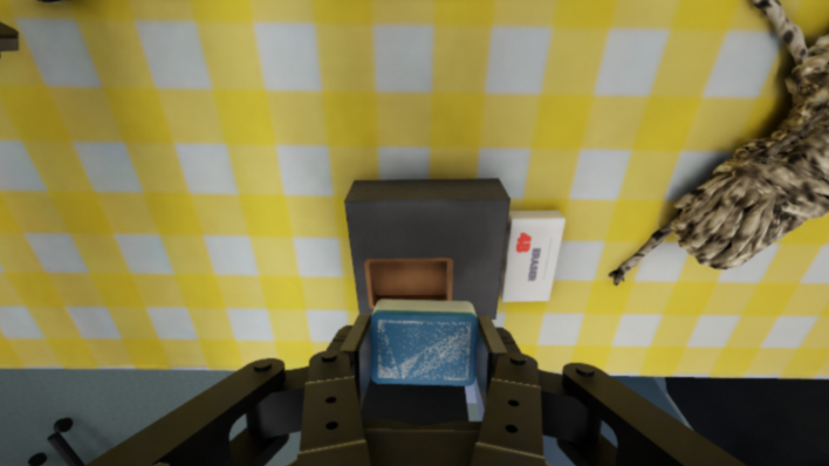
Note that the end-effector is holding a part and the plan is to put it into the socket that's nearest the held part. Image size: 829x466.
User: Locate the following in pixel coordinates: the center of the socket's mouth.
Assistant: (409, 285)
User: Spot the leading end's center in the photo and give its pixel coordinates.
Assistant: (423, 330)
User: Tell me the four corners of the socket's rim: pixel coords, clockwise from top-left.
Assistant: (368, 261), (448, 260), (447, 306), (373, 307)
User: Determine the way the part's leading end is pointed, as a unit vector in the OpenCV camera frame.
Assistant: [0.02, -0.20, 0.98]
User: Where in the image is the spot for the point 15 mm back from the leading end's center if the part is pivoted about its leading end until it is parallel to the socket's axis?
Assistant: (424, 355)
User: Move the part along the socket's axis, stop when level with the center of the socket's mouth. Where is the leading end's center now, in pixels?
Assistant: (423, 278)
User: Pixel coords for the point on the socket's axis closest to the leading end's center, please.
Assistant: (406, 337)
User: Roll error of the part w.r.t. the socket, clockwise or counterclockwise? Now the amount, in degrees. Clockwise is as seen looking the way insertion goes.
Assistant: clockwise, 1.9°
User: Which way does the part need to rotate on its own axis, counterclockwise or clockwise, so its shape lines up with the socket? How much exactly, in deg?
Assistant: counterclockwise, 1.9°
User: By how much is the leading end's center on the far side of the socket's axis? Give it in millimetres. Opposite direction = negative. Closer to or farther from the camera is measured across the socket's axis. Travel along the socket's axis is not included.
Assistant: -4.5
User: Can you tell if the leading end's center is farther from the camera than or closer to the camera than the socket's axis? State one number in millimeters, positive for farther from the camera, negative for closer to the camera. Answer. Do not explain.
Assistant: -4.5
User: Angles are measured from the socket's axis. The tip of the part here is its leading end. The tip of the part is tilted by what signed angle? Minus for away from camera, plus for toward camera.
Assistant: -18.7°
